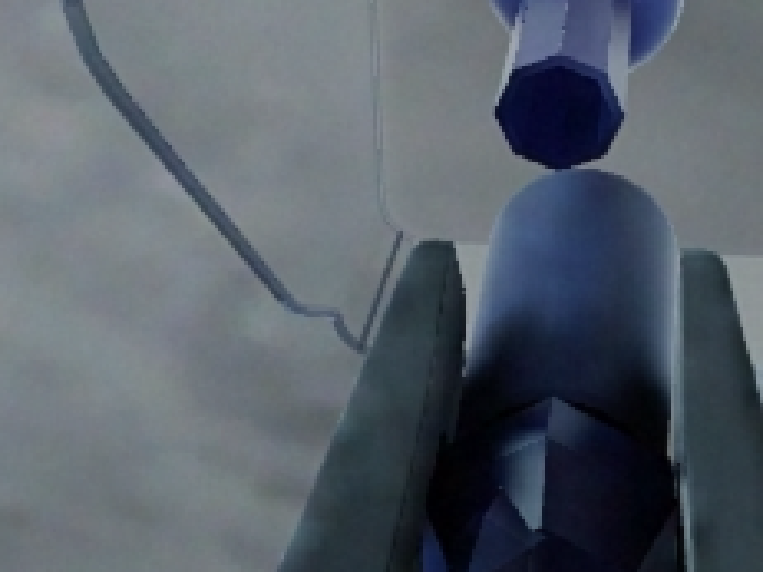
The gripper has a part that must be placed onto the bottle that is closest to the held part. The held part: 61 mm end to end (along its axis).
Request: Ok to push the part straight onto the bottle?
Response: No. Shift the part 5.2 mm left and 4.6 mm closer to the camera. Then push it straight on.
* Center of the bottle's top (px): [559, 114]
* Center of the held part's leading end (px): [583, 251]
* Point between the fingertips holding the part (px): [569, 266]
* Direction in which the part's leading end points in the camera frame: [0.06, -0.37, 0.93]
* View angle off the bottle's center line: 25.9°
